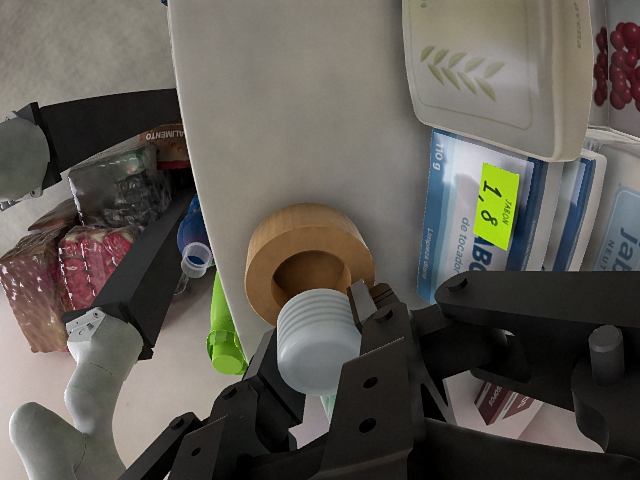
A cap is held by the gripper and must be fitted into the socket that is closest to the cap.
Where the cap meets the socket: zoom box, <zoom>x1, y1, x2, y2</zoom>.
<zoom>200, 170, 420, 390</zoom>
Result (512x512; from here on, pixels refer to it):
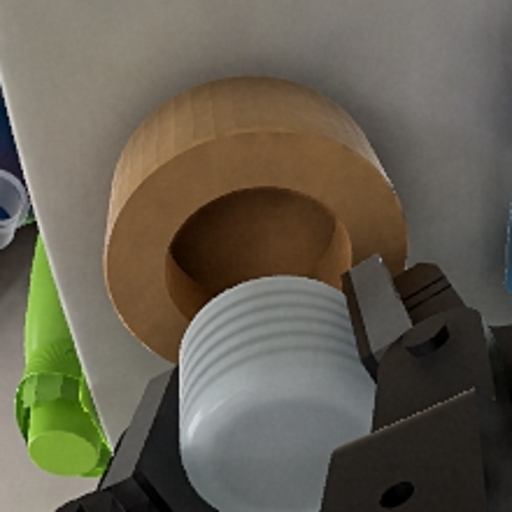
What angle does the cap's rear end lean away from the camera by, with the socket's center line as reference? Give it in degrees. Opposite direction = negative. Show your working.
Leading end at [277, 360]
20 mm back along its center line: [293, 447]
If it were straight, that would be at [296, 458]
The difference has a component of 10.8 px towards the camera
At about 4.68 px/mm, that's 10.8 / 4.68 = 2.3 mm
Its rear end leans asin(2.3 / 20) = 7° that way, so its leading end points away from the camera
So: -7
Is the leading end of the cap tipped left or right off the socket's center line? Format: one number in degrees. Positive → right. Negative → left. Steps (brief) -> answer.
Leading end at [277, 360]
20 mm back along its center line: [293, 447]
If it were straight, that would be at [296, 458]
The difference has a component of 1.6 px left
At about 7.54 px/mm, that's 1.6 / 7.54 = 0.2 mm
Its rear end leans asin(0.2 / 20) = 1° that way, so its leading end points right
So: 1
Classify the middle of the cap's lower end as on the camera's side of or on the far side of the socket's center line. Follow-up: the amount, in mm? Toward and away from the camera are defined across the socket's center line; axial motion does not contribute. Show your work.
Leading end at [277, 360], socket at [259, 269]
Gap along the axis ≈ 14.6 mm
Pushed straight in, it lands at [266, 302]
Its miss has a component of 33.4 px away from the camera
Scale that way ≈ 4.75 px/mm
Offset = 33.4 / 4.75 = 7.0 mm
So: far side, 7.0 mm
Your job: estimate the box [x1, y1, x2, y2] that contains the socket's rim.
[164, 186, 352, 341]
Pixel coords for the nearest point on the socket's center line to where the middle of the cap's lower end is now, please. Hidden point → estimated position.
[270, 326]
